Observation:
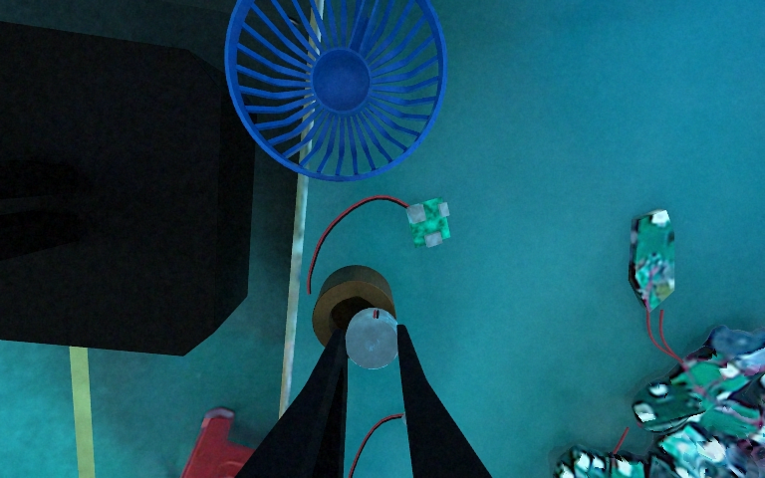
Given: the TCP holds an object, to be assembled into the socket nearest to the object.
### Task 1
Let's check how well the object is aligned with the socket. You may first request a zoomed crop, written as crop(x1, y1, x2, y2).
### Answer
crop(320, 230, 490, 400)
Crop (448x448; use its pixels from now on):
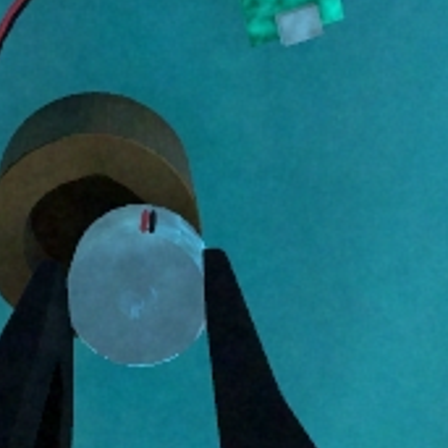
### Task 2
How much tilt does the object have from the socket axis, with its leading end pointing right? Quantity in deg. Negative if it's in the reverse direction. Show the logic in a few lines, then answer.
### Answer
Leading end at (141, 270)
20 mm back along its center line: (135, 321)
If it were straight, that would be at (143, 333)
The difference has a component of 8.5 px left
At about 6.52 px/mm, that's 8.5 / 6.52 = 1.3 mm
Its tail end leans asin(1.3 / 20) = 4° that way, so its leading end points right
Answer: 4
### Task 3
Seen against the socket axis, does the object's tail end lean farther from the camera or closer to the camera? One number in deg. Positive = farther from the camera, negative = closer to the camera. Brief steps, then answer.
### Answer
If it were straight, the object would be seen about 28° from end-on
It's seen about 22° from end-on
Its tail end leans 28 - 22 = 6° closer to the camera, so its leading end points farther from the camera
Answer: -6
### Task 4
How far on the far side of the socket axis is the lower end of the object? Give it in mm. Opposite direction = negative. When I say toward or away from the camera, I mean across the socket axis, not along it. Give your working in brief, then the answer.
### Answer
Leading end at (141, 270), socket at (91, 239)
Gap along the axis ≈ 6.2 mm
Pushed straight in, it lands at (140, 254)
Its miss has a component of 14.4 px farther from the camera
Scale that way ≈ 5.09 px/mm
Offset = 14.4 / 5.09 = 2.8 mm
Answer: 2.8
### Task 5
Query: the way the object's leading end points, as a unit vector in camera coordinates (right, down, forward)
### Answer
[0.02, -0.12, 0.99]
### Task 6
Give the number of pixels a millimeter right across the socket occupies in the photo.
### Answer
5.5
